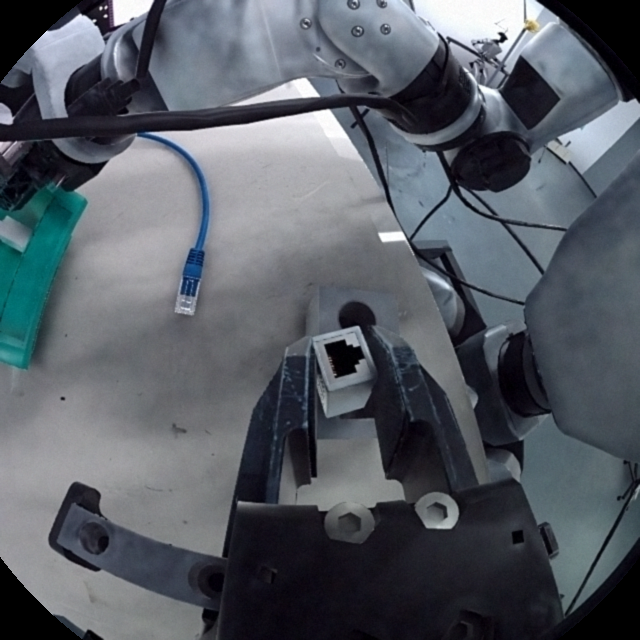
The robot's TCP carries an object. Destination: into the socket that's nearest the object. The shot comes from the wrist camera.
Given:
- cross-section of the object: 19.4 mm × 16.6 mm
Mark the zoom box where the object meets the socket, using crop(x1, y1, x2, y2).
crop(270, 330, 430, 490)
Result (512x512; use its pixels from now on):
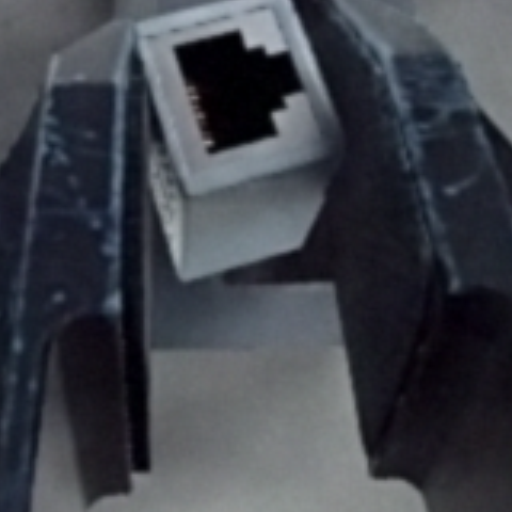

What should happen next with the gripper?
Tilt the object's tail end 16° down in the image and 9° away from the camera, pivoting on its leading end. Twist it 15° clockwise, as seen from its tail end. Move the object 4 mm down in the image and 11 mm away from the camera. Then slide it straight in.

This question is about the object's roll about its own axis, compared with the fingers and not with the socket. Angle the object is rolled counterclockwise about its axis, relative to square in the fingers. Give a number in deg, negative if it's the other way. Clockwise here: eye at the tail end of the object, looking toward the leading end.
15
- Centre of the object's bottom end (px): (220, 198)
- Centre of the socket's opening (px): (287, 206)
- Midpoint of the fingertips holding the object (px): (224, 25)
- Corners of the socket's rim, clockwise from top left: (221, 128), (347, 132), (351, 281), (222, 285)
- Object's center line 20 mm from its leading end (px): (229, 141)
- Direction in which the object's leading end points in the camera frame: [0.01, 0.55, 0.84]
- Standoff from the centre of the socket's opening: 6 mm
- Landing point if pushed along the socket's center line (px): (209, 202)
